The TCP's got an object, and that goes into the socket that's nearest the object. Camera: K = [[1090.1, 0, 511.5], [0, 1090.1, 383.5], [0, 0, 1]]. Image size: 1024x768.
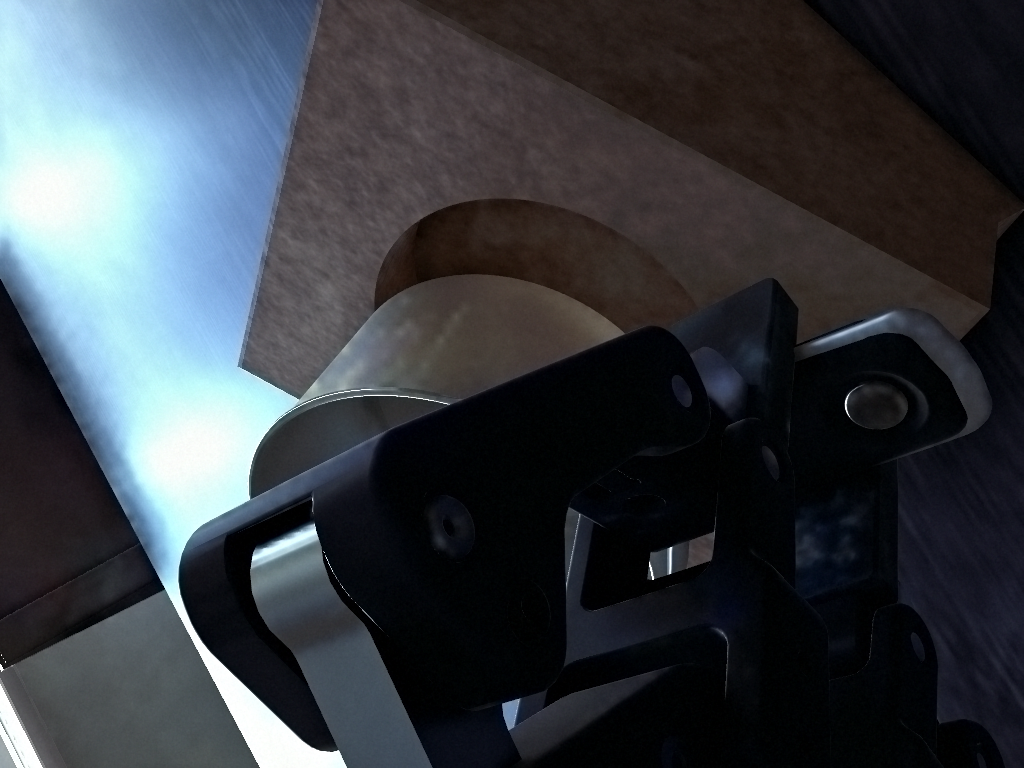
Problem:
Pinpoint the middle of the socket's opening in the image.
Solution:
(540, 357)
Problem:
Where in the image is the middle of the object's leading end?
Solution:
(512, 412)
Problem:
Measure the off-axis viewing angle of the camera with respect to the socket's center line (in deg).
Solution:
45
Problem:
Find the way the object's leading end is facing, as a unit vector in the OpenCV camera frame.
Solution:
[0.30, -0.63, 0.72]
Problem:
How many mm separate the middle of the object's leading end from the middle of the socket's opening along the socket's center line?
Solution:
7.9 mm
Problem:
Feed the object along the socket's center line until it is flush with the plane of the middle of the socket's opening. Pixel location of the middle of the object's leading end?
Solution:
(524, 390)
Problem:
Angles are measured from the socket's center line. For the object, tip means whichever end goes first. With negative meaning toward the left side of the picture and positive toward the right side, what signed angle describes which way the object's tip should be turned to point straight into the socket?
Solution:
+3°
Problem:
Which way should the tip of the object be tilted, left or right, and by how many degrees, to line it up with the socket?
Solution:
Right, 3 degrees
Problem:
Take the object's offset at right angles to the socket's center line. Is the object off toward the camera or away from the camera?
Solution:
away from the camera
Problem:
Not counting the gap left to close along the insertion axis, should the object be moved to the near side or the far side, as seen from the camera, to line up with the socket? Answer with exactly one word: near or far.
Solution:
near
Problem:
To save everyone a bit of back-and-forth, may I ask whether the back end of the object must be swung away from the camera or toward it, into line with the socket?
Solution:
Away
